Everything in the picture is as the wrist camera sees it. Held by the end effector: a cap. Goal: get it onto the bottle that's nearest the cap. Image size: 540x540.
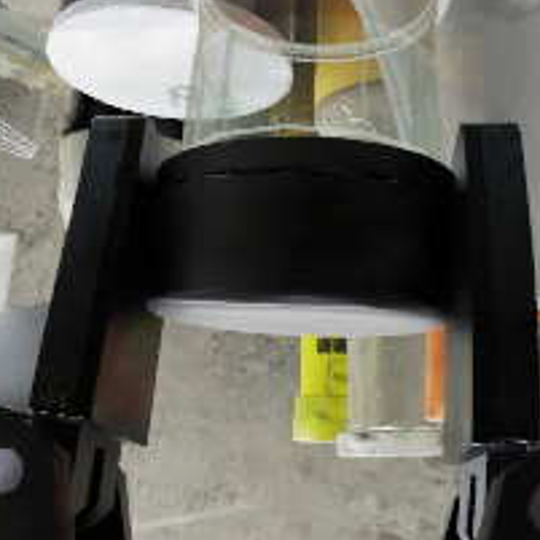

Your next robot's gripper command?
It's lined up and straight, so slide it straight on.
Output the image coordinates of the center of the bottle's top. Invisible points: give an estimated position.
(308, 173)
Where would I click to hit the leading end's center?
(306, 186)
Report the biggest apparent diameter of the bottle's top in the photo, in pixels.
259 px
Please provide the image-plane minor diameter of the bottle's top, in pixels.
82 px
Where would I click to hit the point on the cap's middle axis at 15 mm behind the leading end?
(300, 299)
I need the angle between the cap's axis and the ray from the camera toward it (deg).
73 degrees
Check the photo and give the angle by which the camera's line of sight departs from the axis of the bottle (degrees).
72 degrees
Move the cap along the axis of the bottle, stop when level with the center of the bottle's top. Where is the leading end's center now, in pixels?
(307, 173)
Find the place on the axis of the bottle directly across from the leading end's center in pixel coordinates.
(308, 186)
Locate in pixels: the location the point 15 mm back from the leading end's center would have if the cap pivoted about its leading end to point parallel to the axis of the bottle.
(299, 299)
